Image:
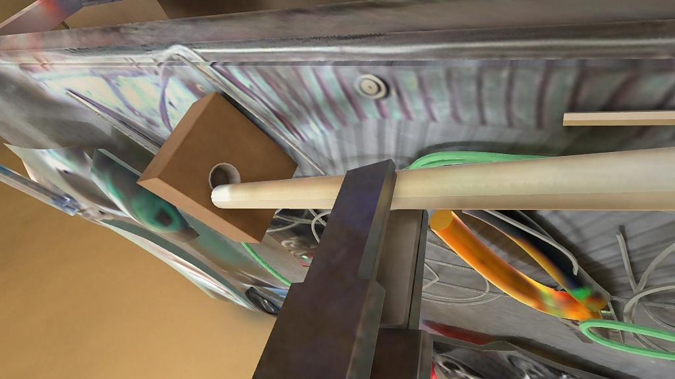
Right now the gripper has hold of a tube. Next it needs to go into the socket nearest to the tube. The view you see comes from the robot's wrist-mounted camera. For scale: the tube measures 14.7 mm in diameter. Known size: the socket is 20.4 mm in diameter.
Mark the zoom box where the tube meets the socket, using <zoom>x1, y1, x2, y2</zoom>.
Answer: <zoom>170, 150, 270, 250</zoom>
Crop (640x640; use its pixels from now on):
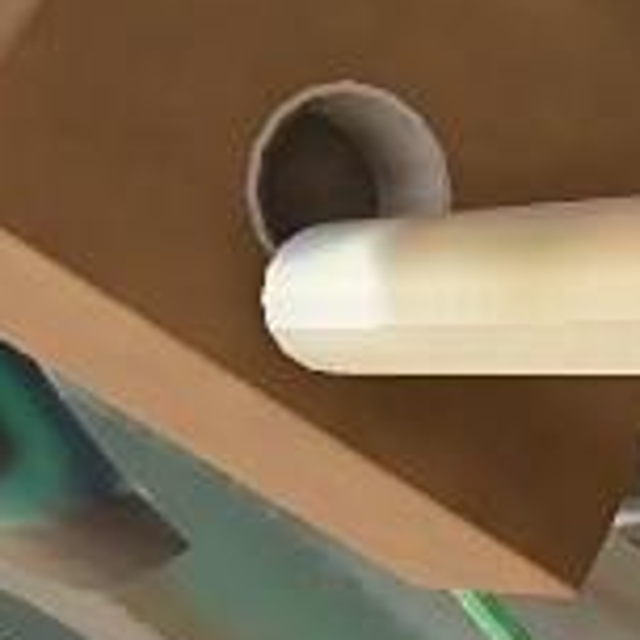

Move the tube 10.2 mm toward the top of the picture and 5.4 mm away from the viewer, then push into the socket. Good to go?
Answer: Yes. It's already straight, so go ahead.

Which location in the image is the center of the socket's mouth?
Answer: (352, 191)

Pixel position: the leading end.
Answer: (329, 297)

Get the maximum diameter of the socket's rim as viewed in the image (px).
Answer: 205 px

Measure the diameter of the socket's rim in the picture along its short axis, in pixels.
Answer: 183 px

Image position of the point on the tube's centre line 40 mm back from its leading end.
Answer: (565, 288)

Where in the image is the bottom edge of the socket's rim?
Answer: (368, 292)

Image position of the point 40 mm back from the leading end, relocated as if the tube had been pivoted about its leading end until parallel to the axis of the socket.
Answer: (558, 273)

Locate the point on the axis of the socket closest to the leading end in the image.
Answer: (363, 190)

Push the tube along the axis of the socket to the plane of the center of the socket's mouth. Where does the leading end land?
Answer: (319, 298)
